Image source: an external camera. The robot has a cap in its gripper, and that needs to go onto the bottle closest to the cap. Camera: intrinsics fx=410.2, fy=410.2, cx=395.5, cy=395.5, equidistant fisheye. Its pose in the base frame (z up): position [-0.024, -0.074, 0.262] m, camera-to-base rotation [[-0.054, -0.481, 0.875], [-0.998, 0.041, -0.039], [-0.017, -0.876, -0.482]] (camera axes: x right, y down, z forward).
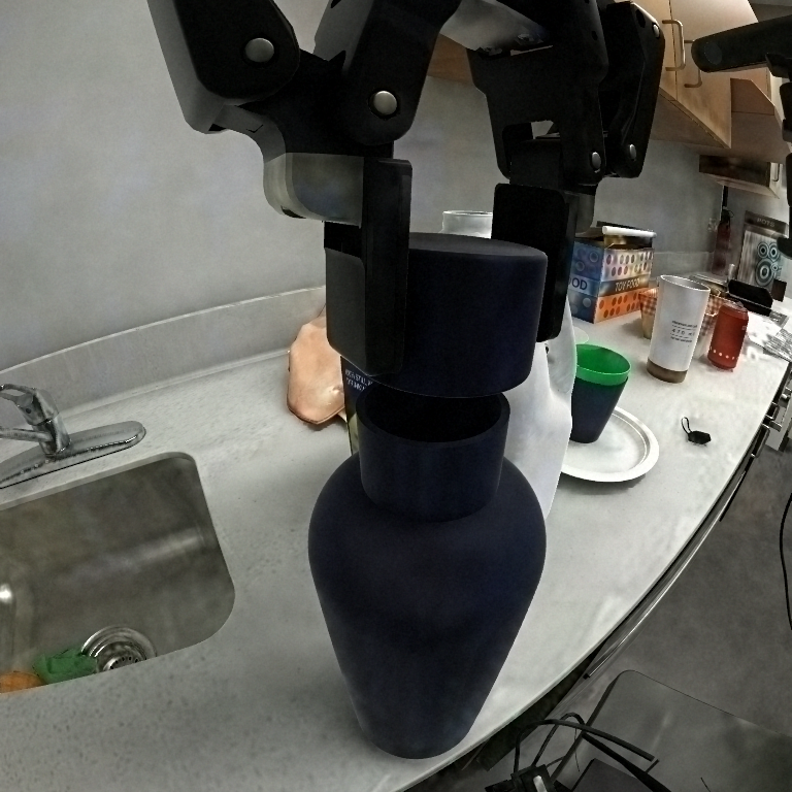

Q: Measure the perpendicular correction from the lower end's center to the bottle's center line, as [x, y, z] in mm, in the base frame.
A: [-4.8, 2.4, 0.0]

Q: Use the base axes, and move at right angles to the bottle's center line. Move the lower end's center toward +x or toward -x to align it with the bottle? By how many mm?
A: -x, 4.8 mm

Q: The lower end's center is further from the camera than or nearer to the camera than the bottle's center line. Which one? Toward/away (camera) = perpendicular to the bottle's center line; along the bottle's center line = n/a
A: Further

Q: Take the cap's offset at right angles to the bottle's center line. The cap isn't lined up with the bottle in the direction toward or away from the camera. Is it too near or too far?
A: Too far

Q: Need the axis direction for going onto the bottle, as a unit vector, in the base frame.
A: [0.00, 0.00, -1.00]

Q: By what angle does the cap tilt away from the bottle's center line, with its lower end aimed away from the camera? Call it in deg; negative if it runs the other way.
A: -1.7

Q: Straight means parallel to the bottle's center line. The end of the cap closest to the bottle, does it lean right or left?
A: It leans left.

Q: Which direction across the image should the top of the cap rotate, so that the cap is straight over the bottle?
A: Left

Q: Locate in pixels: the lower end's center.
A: x=441, y=357

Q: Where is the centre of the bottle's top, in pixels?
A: x=433, y=402

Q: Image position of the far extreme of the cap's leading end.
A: x=441, y=330

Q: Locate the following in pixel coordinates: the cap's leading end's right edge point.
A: x=528, y=365

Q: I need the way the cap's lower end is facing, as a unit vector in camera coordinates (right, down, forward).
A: [-0.03, 0.89, 0.46]

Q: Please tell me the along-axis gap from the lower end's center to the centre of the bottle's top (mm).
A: 9.2 mm

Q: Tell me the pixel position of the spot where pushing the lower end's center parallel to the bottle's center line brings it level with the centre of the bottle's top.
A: x=439, y=392

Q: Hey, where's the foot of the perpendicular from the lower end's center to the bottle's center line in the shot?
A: x=434, y=366
